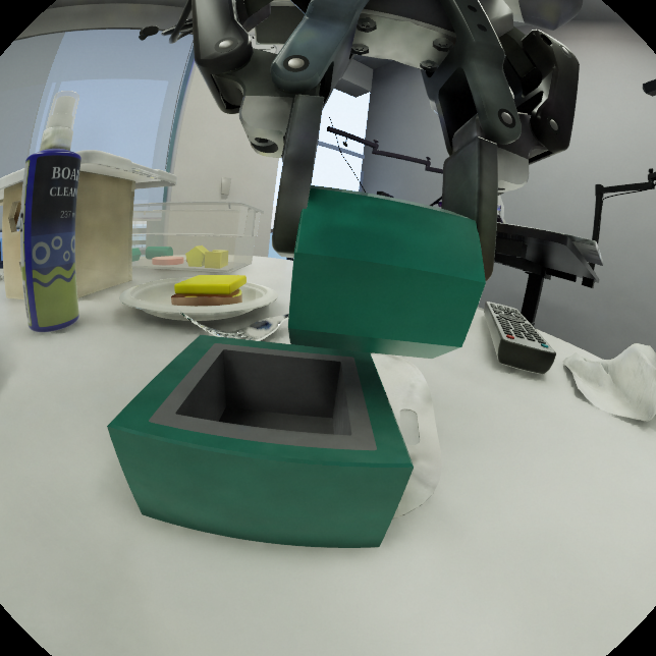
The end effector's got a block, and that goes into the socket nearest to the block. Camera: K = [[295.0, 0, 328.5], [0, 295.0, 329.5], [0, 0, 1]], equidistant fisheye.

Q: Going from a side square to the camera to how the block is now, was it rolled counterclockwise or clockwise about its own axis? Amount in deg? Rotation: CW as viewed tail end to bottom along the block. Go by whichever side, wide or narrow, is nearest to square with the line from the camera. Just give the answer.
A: 12° counterclockwise
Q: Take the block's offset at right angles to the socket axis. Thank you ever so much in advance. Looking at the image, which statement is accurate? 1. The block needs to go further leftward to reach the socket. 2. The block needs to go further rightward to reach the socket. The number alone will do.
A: 1
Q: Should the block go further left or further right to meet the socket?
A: left
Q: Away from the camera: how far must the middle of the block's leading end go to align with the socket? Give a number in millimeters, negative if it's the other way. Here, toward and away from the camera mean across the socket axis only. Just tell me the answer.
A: -9.3
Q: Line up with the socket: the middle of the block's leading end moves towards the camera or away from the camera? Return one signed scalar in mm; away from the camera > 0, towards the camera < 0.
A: -9.3
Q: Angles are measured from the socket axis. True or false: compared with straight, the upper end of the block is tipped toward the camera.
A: True
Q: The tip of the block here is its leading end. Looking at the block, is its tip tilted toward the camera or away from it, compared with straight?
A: away
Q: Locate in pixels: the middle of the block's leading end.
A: [362, 336]
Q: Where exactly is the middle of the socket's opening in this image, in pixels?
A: [272, 384]
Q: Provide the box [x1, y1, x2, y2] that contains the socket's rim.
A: [174, 349, 352, 435]
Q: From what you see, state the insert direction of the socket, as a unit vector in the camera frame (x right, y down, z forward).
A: [-0.11, 0.94, 0.31]
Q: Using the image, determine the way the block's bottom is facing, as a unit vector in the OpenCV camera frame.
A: [-0.13, 0.86, 0.50]
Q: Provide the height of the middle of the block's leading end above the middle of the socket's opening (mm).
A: 13.5
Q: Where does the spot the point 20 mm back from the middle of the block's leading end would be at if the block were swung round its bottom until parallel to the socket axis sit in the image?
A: [372, 267]
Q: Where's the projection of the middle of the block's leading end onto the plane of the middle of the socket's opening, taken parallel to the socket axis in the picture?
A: [355, 377]
